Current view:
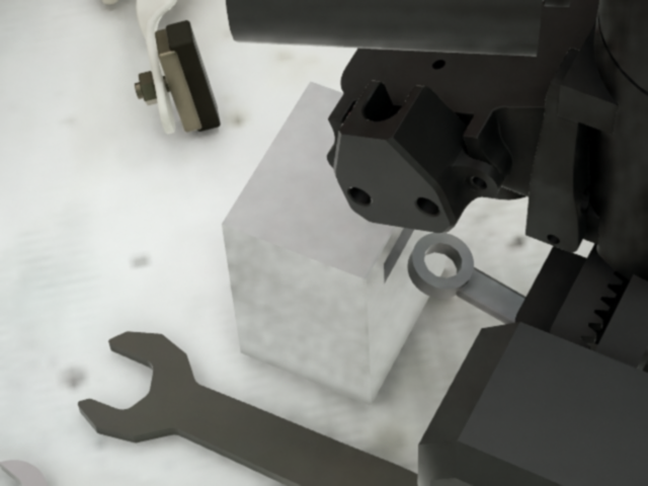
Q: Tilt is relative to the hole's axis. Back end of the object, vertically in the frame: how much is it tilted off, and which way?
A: 8°, down
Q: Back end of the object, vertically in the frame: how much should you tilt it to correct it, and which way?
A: 8°, up
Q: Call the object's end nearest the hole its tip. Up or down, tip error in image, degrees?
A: Up 8°
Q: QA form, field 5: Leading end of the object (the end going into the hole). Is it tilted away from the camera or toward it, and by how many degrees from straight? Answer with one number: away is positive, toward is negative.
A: -12°
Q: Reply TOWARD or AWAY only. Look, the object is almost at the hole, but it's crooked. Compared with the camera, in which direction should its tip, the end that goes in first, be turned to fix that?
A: AWAY
